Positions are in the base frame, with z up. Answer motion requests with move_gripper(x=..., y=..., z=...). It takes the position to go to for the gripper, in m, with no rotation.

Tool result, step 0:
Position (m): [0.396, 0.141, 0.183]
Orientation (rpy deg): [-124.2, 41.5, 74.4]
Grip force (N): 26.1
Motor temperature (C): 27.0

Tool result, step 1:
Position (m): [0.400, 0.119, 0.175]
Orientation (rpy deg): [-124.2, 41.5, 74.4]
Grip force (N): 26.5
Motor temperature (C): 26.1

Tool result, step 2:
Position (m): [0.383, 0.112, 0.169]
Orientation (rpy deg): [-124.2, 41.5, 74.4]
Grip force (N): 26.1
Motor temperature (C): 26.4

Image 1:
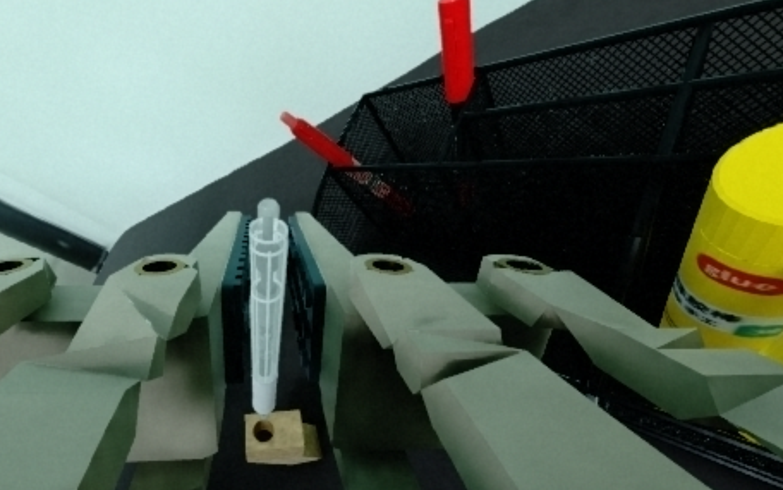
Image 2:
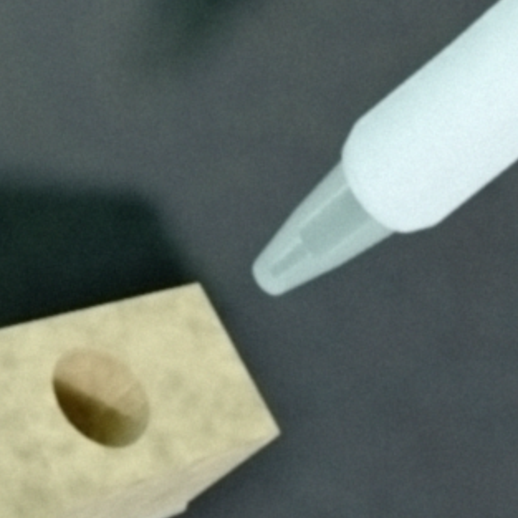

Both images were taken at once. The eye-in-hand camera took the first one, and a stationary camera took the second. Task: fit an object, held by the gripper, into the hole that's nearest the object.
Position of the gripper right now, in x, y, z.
[0.383, 0.112, 0.169]
